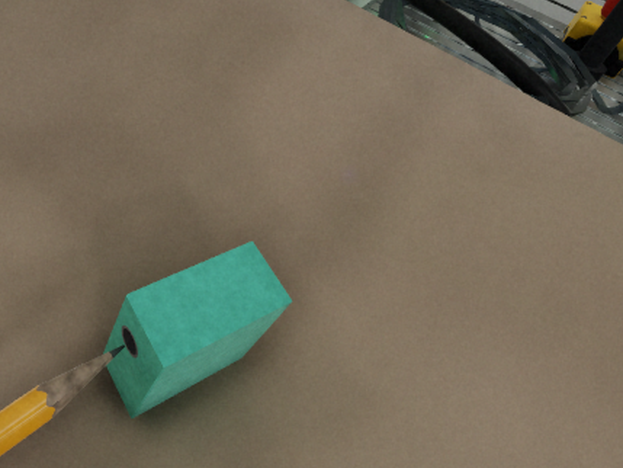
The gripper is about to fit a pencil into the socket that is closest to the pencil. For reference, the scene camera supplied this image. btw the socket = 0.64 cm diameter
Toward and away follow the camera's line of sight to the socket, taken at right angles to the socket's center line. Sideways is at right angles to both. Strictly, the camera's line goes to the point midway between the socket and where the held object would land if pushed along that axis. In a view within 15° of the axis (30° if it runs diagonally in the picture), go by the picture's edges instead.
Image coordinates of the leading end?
(124, 345)
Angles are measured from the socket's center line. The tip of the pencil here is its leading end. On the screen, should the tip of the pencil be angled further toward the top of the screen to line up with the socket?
No
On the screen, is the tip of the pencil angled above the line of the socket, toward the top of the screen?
Yes
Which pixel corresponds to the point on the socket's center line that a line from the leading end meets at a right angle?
(121, 345)
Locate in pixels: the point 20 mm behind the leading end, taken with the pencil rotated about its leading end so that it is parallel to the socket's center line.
(37, 386)
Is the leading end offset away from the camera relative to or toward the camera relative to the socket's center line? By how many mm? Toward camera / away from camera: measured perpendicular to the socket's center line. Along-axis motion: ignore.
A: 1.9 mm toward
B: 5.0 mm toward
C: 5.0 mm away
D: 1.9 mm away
A
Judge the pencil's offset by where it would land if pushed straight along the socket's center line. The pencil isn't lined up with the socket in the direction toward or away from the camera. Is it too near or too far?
Too near
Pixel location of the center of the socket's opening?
(129, 341)
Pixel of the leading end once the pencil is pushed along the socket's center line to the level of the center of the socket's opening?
(132, 341)
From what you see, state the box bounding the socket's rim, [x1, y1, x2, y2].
[123, 328, 136, 354]
